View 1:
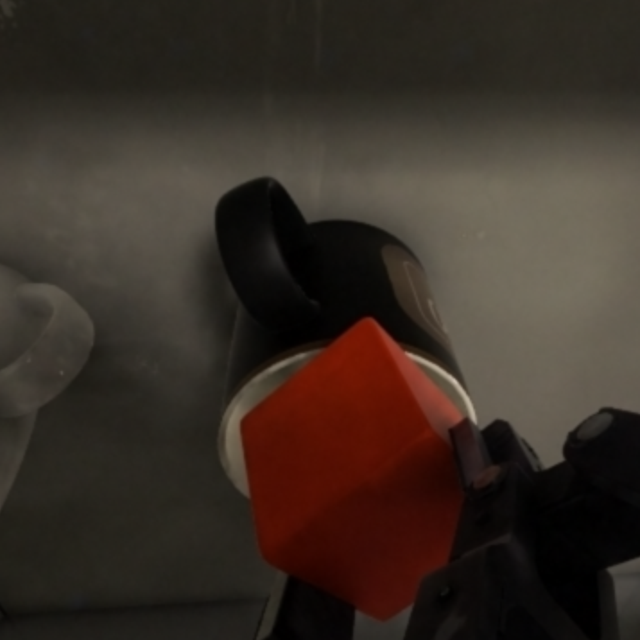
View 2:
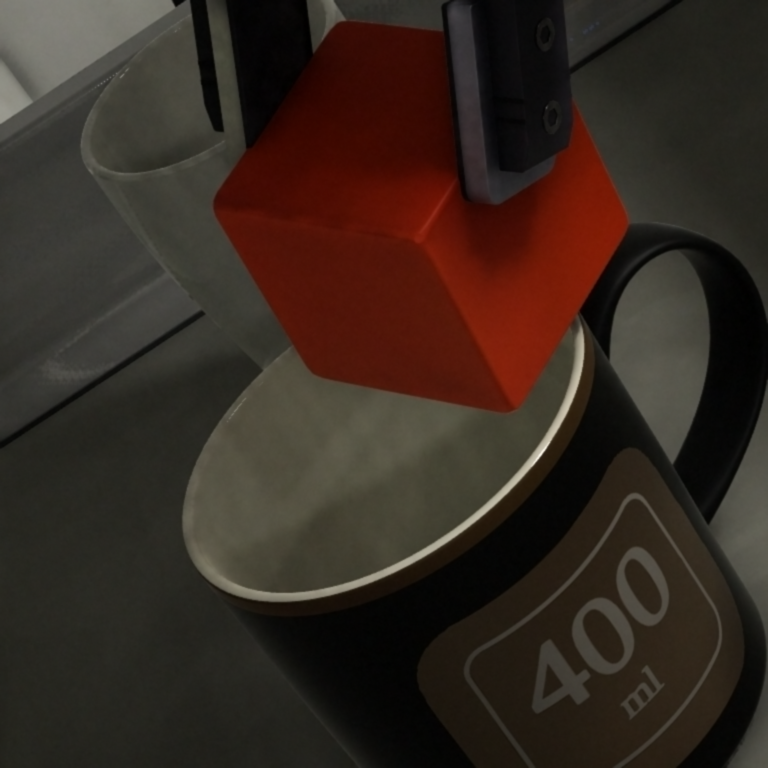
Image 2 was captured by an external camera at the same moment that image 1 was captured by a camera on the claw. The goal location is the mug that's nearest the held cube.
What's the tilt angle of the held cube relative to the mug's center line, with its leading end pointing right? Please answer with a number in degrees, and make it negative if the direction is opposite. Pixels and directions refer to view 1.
-11
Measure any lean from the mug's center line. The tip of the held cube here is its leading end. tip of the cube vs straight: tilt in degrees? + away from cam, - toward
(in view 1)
+3°
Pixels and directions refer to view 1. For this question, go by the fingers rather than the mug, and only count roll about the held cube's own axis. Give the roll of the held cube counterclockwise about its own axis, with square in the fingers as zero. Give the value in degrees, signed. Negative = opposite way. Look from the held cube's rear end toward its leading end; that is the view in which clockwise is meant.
-1
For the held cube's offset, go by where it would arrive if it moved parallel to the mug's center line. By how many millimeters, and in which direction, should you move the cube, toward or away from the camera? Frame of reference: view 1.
28.7 mm away from the camera
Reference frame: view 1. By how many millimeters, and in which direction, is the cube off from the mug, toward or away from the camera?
28.7 mm toward the camera
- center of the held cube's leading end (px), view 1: (353, 413)
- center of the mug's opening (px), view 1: (349, 448)
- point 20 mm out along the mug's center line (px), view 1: (353, 493)
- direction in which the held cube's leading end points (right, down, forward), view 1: [-0.27, -0.59, 0.76]
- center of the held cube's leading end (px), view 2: (471, 301)
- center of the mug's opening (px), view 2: (377, 427)
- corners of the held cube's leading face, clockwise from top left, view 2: (431, 192), (634, 223), (515, 420), (310, 378)
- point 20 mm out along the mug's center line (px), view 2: (328, 355)
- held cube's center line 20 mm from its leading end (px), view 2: (434, 232)
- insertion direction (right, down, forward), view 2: [0.48, 0.70, 0.54]
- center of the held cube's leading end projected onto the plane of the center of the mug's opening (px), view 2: (501, 347)
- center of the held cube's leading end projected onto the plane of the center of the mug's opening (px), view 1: (350, 385)
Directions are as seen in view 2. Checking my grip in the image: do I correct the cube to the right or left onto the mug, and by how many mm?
Left, 28.8 mm
